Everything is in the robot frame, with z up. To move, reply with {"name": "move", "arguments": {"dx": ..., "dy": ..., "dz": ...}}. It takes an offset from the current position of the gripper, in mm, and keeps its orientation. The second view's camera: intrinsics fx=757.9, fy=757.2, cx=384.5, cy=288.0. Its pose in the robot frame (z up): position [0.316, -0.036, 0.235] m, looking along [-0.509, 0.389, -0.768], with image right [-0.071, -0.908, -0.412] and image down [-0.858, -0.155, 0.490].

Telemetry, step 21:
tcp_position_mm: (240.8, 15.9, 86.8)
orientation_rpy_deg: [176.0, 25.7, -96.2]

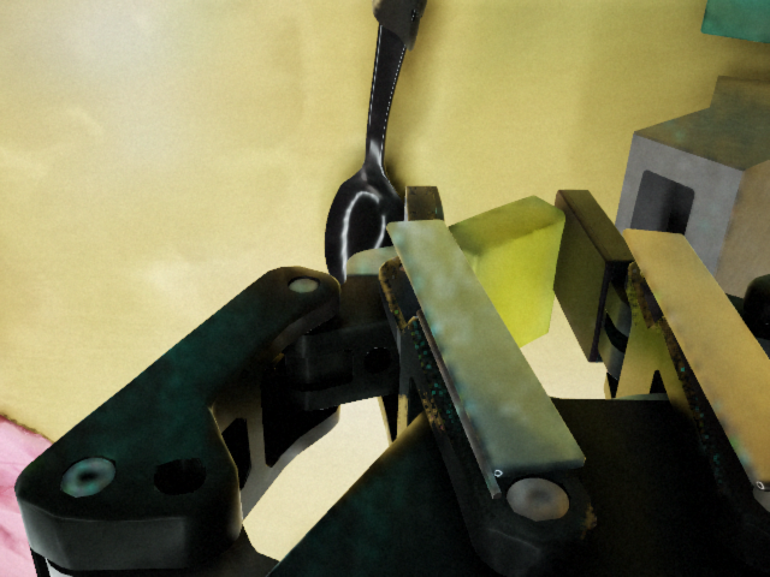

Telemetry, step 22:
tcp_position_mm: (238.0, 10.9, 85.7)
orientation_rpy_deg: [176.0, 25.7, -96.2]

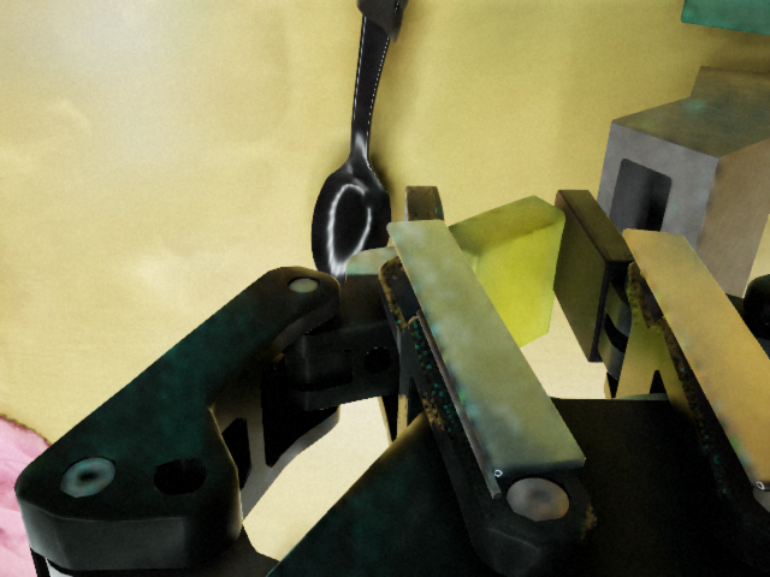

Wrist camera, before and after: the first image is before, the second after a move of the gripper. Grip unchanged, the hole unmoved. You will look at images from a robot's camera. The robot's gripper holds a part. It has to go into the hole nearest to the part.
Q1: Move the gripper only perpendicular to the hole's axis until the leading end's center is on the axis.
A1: {"name": "move", "arguments": {"dx": 2.3, "dy": -5.5, "dz": 2.6}}

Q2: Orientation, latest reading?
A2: [176.0, 25.7, -96.2]
